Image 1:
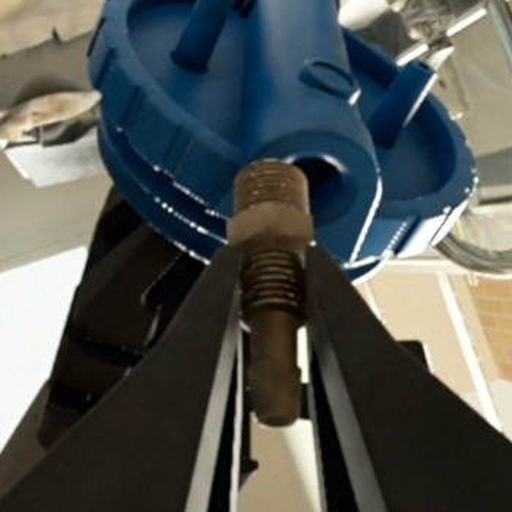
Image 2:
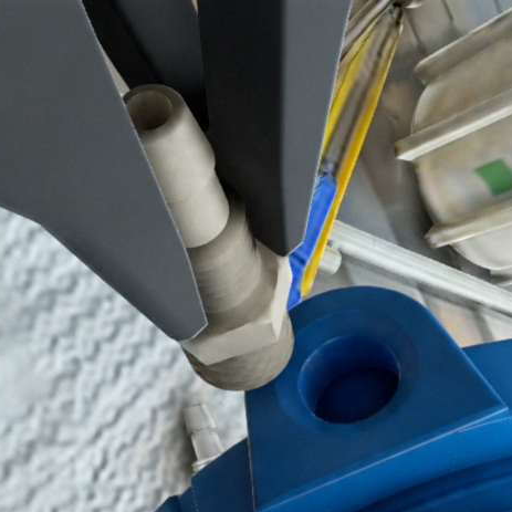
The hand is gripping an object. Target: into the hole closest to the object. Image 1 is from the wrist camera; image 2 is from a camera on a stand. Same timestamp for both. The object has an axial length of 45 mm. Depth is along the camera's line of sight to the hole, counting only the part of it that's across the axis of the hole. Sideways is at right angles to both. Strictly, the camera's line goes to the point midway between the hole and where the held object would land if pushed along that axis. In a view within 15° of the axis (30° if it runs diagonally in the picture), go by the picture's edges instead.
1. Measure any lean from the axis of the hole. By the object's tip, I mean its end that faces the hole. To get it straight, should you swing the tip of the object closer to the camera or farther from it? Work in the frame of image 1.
farther

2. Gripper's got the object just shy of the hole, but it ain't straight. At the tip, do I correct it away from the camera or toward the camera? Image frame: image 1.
Away

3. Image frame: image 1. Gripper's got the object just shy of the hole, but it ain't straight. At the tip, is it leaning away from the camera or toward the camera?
Toward

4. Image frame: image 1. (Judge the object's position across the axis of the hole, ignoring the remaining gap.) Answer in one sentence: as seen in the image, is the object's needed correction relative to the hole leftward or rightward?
Its needed correction is rightward.

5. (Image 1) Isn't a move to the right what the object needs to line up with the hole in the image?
Yes

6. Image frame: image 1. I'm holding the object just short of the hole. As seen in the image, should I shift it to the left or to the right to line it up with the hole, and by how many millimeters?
To the right, 7.6 mm

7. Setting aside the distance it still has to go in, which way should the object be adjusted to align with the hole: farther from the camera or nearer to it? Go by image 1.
Farther

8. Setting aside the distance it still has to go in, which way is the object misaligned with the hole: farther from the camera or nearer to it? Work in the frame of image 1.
Nearer

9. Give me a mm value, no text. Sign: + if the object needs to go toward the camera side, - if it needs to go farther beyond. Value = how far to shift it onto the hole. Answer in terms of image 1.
-8.5
